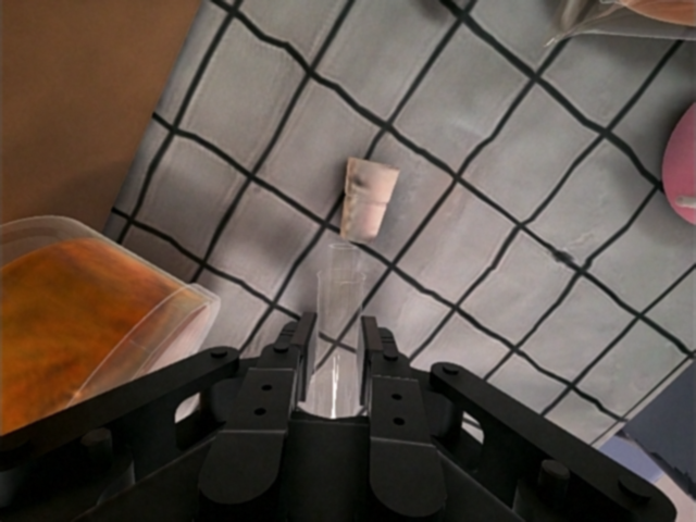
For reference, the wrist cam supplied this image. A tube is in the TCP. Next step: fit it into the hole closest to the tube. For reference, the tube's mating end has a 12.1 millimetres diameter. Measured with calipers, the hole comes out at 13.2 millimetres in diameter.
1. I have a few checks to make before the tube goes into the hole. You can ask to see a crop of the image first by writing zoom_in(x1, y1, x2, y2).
zoom_in(260, 190, 420, 350)
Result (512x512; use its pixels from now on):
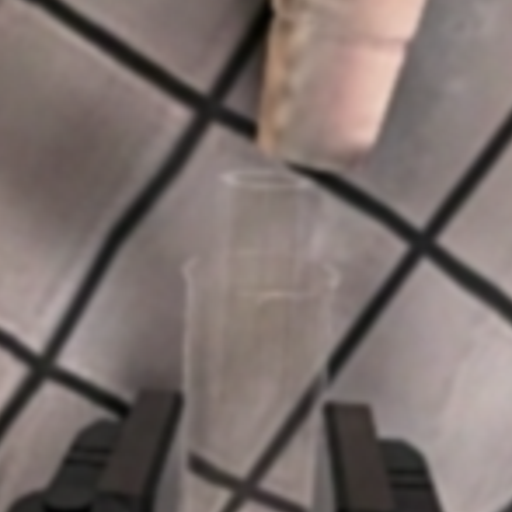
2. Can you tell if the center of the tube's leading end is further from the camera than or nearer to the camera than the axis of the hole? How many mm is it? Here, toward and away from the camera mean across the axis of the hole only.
Can't tell exactly from this view: somewhere between 5.0 mm nearer and 5.0 mm further. A closer look or another angle would help.
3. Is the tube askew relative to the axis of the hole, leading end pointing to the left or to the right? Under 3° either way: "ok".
Left
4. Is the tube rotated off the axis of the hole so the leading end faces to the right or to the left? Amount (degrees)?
9° left
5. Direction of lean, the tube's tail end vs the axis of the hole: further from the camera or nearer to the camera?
Nearer
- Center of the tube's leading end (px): (267, 179)
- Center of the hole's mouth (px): (310, 156)
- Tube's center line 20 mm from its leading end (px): (258, 325)
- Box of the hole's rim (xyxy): [261, 142, 359, 172]
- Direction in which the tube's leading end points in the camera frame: [0.06, -0.98, -0.21]
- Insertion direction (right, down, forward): [0.21, -0.94, -0.27]
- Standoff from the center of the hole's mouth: 3.7 mm
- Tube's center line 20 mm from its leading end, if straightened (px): (236, 319)
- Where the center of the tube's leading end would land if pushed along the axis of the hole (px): (273, 152)
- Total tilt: 9°
